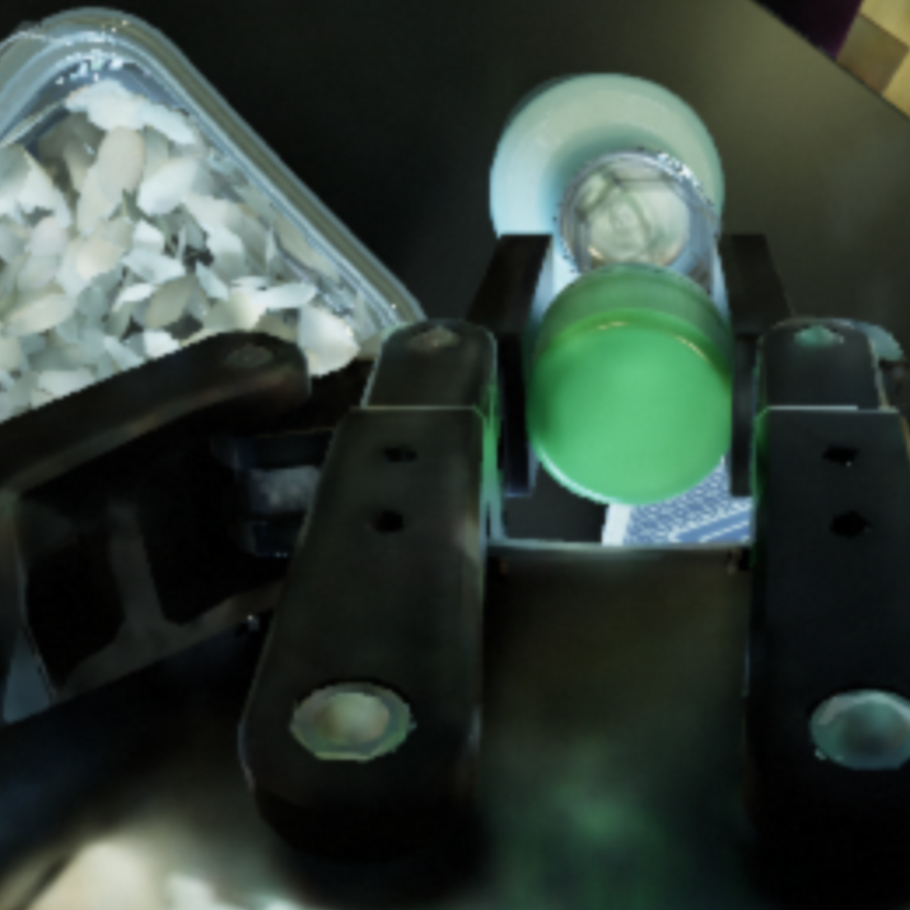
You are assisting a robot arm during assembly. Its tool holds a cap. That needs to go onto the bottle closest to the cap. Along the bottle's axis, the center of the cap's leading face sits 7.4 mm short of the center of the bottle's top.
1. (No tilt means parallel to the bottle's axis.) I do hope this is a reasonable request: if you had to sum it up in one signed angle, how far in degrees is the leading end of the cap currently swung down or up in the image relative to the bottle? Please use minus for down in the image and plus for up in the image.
+4°
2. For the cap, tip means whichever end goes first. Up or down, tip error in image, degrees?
Up 4°
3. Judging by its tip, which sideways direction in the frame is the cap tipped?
Right
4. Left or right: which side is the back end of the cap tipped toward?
Left
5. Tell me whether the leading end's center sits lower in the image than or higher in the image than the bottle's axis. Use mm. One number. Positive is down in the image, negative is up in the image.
12.4
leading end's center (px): (632, 354)
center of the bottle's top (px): (651, 251)
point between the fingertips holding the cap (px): (633, 301)
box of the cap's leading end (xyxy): [534, 260, 730, 442]
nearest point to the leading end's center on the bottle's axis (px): (659, 261)
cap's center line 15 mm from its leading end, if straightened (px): (646, 389)
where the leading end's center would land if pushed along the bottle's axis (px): (626, 339)
